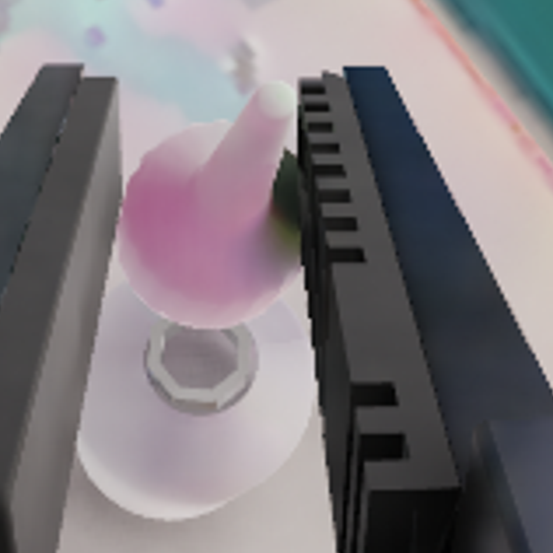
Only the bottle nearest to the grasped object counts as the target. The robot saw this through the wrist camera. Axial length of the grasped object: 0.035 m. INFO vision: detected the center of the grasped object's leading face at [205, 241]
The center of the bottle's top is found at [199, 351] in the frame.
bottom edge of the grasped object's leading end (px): [203, 332]
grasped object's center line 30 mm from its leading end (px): [257, 123]
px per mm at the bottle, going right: 8.4
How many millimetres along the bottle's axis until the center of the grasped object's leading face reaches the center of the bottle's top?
Hard to tell when looking along the axis: about 25 to 40 mm. A side view would settle it.
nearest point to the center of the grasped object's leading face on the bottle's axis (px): [196, 268]
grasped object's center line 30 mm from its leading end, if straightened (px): [206, 104]
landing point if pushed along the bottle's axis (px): [205, 329]
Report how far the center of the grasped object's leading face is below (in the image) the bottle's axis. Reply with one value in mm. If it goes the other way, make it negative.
-2.6
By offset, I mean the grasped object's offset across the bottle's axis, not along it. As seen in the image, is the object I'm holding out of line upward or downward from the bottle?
upward
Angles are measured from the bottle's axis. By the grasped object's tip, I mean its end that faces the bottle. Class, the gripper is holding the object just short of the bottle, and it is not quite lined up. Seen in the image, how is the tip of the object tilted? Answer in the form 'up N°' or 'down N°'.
up 2°
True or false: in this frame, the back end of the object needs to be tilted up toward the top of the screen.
True
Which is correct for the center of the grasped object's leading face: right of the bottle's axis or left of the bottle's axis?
right
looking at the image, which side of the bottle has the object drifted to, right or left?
right
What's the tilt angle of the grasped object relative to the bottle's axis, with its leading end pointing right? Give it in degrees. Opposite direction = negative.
-6
